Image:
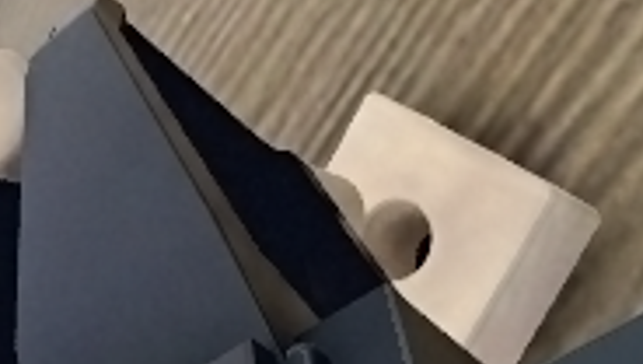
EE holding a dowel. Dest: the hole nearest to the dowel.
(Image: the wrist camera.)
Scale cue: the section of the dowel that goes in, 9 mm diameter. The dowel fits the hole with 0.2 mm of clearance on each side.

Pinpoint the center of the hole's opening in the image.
[392, 238]
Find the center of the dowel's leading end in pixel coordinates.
[327, 216]
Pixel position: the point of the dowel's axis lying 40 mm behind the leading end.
[73, 134]
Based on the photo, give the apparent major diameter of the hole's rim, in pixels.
82 px
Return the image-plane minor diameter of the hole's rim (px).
72 px
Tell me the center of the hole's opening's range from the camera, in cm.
13.2 cm
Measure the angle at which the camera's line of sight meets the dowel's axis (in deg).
30°
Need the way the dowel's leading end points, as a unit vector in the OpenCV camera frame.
[0.61, 0.25, 0.75]
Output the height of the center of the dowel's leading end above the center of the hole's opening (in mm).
20 mm
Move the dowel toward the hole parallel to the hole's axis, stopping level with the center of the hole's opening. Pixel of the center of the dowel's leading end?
[420, 250]
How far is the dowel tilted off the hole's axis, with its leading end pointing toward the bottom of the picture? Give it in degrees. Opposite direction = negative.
-1
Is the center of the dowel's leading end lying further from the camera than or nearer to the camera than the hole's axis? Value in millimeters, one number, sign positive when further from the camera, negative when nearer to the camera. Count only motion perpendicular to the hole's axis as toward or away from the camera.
-4
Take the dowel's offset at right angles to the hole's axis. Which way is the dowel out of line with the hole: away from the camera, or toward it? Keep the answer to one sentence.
It is out of line toward the camera.
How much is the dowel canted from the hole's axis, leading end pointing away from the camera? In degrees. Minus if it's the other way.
4
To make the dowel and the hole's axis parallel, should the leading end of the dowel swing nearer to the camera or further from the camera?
Nearer
